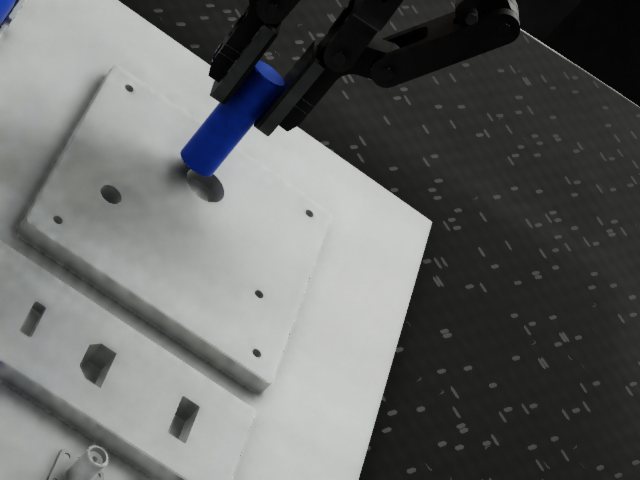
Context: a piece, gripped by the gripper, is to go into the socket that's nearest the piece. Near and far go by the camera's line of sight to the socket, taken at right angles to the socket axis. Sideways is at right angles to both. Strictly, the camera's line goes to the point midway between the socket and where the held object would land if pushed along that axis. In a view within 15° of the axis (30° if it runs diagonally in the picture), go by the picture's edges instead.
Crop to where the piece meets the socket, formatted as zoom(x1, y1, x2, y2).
zoom(130, 50, 330, 250)
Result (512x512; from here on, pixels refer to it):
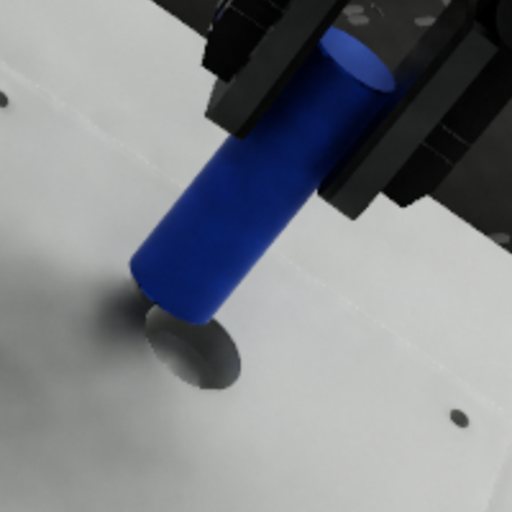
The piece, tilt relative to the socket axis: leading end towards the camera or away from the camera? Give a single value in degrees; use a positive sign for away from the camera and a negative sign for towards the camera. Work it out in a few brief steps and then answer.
Leading end at x=168, y=291
30 mm back along its center line: x=282, y=150
If it were straight, that would be at x=270, y=172
The difference has a component of 30.5 px away from the camera
At about 3.82 px/mm, that's 30.5 / 3.82 = 8.0 mm
Its tail end leans asin(8.0 / 30) = 15° that way, so its leading end points towards the camera
Final answer: -15
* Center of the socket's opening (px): x=193, y=344
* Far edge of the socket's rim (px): x=215, y=319
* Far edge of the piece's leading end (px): x=181, y=277
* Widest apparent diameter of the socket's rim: 110 px
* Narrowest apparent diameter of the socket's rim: 67 px
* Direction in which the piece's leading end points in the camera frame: [-0.61, 0.71, 0.37]
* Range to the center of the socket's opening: 76.3 cm
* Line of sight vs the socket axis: 52 degrees
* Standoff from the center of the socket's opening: 5.5 mm
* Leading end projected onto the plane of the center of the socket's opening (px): x=150, y=312
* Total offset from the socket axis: 8.5 mm
